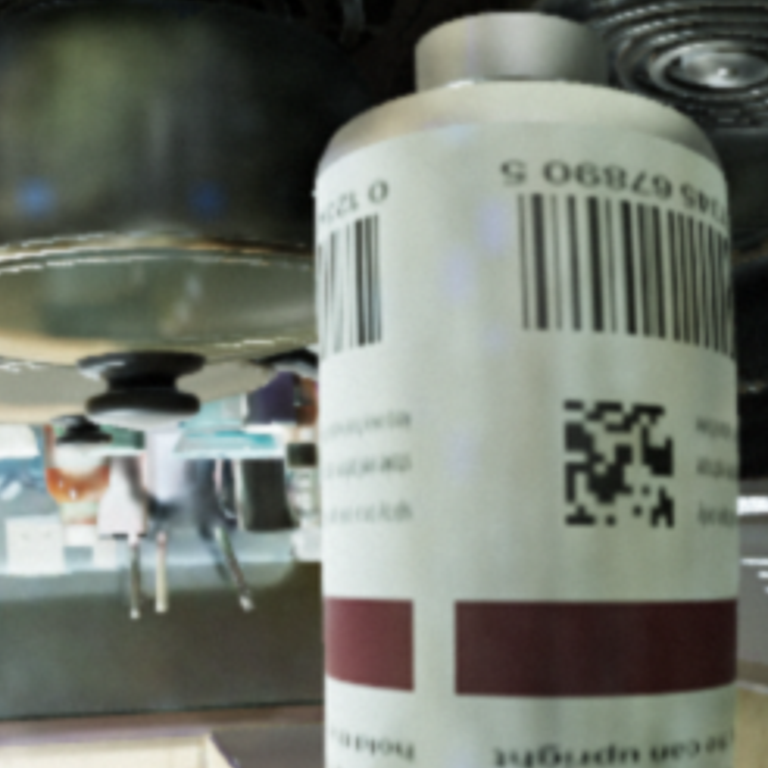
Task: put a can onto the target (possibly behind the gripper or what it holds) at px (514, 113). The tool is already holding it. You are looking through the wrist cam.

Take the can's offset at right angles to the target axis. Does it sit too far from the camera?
No.
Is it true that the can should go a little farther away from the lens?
Yes
